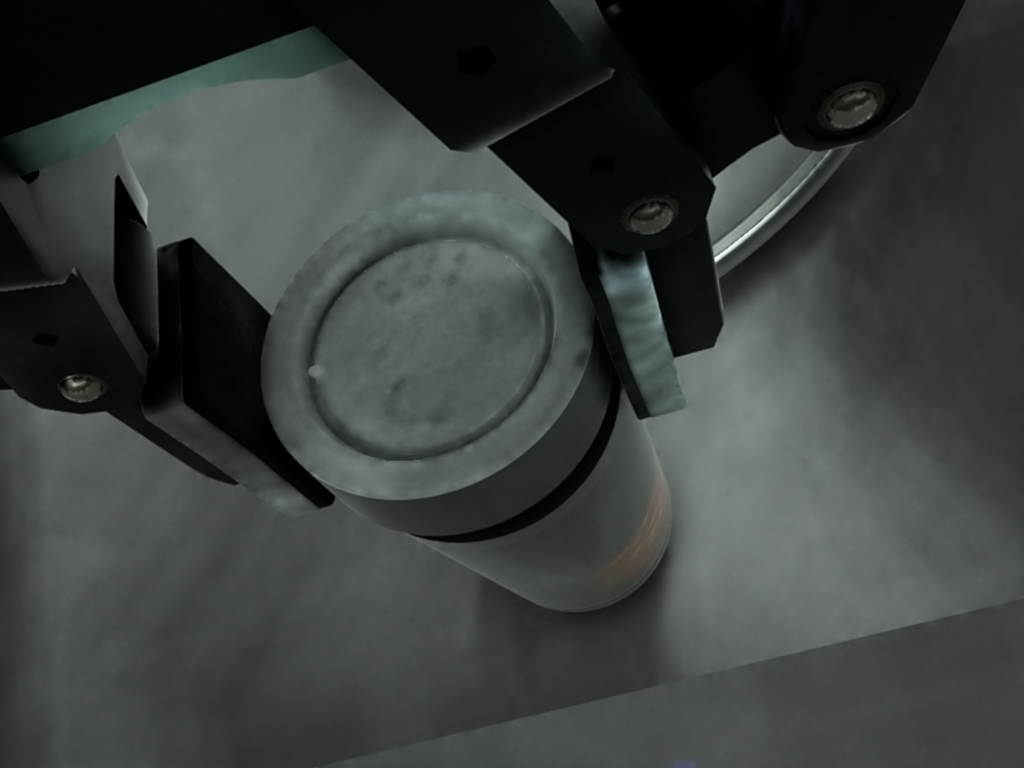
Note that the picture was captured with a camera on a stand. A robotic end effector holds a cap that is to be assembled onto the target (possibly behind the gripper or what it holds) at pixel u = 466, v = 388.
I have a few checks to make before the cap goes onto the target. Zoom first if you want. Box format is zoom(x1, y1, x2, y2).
zoom(270, 170, 770, 670)
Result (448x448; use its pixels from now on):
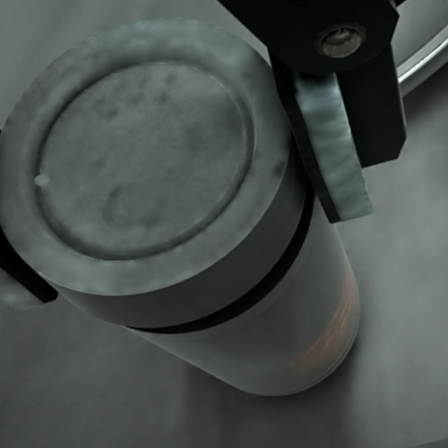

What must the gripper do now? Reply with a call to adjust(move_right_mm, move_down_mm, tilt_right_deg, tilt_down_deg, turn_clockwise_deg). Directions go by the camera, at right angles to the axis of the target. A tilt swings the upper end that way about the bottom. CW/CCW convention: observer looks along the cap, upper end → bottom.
adjust(0.3, -0.6, 2, 9, 0)
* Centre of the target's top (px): [175, 195]
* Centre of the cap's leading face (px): [164, 189]
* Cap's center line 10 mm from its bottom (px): [140, 155]
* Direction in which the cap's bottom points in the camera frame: [0.26, 0.45, 0.86]
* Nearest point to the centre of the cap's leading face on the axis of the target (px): [166, 185]
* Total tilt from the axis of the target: 9 deg
